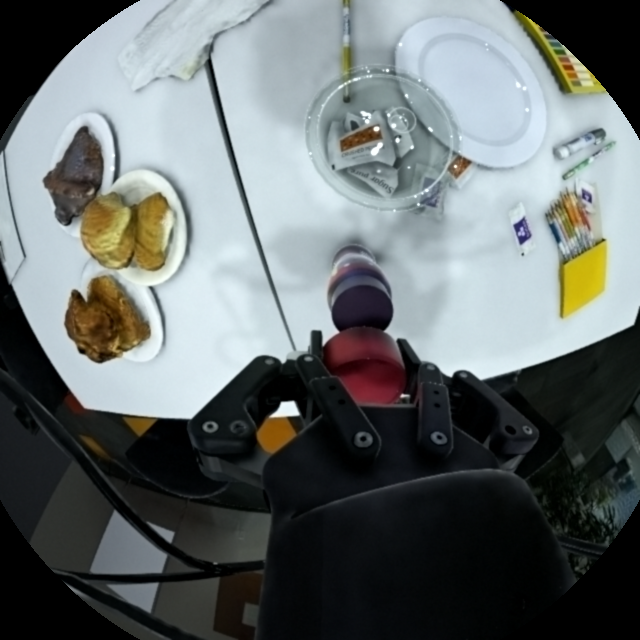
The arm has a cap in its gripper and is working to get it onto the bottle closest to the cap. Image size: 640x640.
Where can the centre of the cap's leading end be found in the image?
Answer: (359, 358)
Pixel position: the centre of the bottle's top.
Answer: (362, 313)
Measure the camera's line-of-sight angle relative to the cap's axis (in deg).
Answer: 42°
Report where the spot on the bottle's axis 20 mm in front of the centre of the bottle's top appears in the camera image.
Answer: (365, 329)
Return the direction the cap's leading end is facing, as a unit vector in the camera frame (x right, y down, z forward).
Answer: [0.05, -0.55, 0.84]
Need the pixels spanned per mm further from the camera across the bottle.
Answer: 1.3
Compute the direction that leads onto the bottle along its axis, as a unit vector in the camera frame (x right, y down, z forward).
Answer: [0.06, -0.49, 0.87]
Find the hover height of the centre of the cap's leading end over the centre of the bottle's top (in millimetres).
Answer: 19.7 mm
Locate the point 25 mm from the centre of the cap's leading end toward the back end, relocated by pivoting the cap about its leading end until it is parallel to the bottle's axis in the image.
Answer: (362, 386)
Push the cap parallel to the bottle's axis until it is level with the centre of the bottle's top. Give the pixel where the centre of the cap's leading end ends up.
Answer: (357, 341)
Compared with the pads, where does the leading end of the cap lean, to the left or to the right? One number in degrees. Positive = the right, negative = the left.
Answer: 1
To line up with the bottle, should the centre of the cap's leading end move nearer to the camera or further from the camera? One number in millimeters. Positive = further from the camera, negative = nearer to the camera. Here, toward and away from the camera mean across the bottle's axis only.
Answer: -21.5
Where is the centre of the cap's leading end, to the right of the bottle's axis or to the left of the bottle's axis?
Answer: left
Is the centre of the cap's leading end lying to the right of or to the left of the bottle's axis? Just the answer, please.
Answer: left
